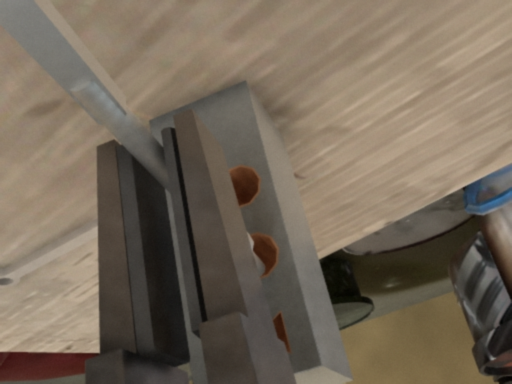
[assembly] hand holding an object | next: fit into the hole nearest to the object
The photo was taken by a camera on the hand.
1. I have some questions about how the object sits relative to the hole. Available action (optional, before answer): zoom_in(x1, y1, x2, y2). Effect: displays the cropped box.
zoom_in(190, 210, 310, 330)
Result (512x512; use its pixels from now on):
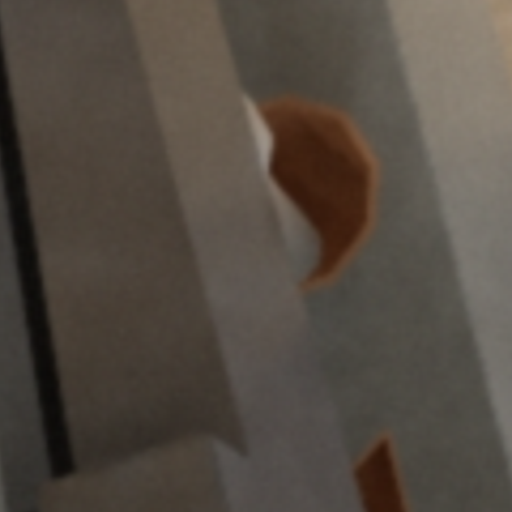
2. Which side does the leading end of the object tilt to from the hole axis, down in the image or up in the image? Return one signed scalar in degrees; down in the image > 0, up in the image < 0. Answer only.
+7
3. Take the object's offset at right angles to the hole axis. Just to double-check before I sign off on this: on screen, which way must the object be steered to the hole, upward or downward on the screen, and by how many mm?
Upward, 4 mm
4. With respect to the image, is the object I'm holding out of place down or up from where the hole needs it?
down
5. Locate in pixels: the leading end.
(287, 252)
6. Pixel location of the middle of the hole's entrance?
(280, 196)
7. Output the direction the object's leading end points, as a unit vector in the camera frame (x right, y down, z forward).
[0.34, 0.48, 0.81]
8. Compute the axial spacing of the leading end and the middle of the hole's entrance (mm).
1
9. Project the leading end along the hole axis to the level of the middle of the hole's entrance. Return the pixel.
(293, 256)
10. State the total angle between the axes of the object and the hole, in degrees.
7
